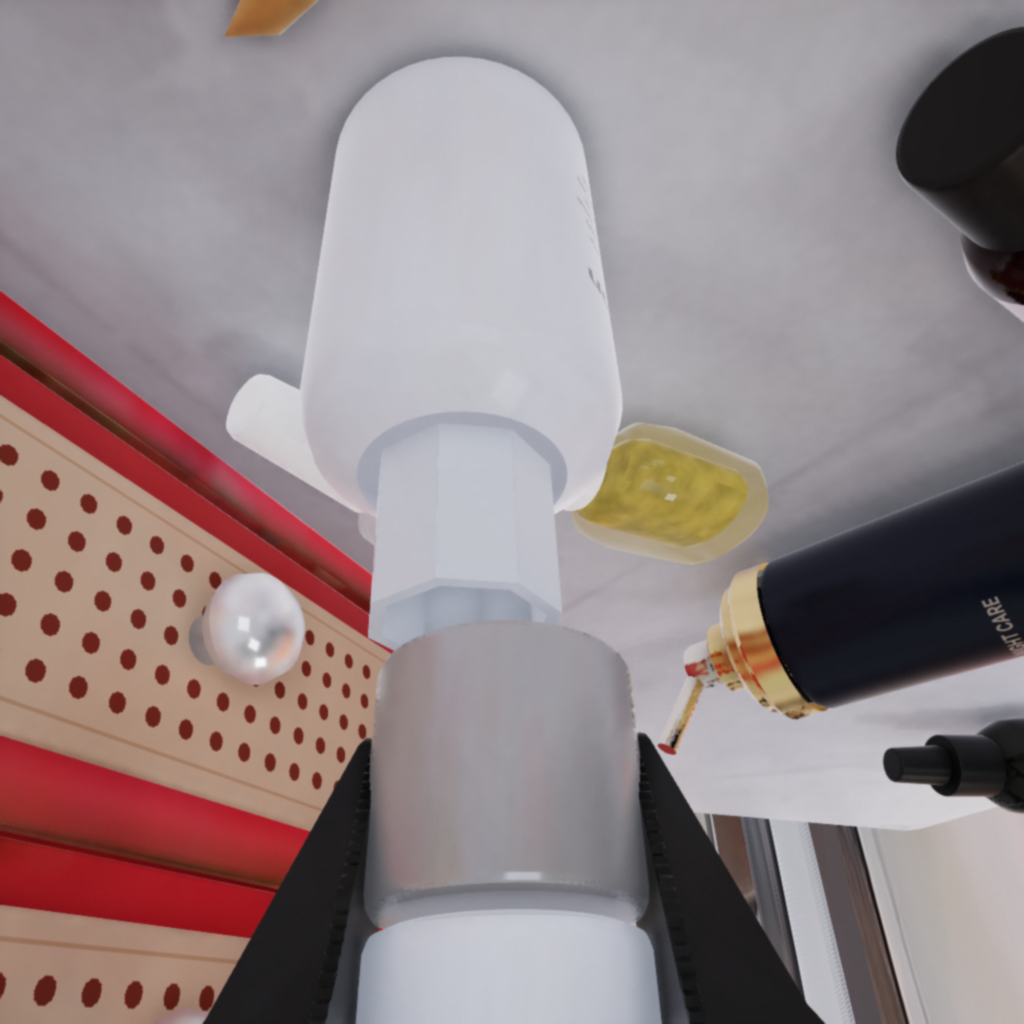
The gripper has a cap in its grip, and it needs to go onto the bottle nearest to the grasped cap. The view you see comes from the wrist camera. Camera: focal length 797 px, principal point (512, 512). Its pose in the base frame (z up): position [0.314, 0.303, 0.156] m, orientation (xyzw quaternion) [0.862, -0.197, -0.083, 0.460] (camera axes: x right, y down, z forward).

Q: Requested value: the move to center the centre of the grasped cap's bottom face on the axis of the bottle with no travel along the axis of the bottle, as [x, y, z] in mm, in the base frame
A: [-3.0, 3.1, 0.0]
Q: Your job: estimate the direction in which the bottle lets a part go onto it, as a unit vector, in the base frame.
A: [0.00, 0.00, -1.00]
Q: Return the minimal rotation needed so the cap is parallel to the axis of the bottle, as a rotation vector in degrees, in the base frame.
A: [3, 0, 0]
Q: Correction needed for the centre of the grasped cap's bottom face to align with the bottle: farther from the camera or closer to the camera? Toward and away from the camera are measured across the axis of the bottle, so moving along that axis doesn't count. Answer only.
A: Closer
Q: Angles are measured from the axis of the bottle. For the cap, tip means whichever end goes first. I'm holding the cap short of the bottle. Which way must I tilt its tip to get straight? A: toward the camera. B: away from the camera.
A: A
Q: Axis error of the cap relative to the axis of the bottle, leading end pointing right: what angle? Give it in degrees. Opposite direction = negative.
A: 1
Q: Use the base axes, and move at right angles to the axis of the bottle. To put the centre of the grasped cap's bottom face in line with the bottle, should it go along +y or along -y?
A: +y
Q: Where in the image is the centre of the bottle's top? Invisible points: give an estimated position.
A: (463, 625)
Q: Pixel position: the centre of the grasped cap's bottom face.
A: (504, 676)
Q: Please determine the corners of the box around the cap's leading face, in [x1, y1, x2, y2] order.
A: [378, 614, 629, 723]
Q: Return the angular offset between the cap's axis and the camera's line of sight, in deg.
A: 65
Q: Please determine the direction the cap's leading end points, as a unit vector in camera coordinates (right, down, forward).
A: [-0.02, -0.80, 0.60]
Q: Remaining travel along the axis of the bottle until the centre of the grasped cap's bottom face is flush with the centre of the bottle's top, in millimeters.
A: 4.9 mm
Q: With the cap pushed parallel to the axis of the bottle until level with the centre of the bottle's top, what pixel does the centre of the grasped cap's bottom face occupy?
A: (502, 631)
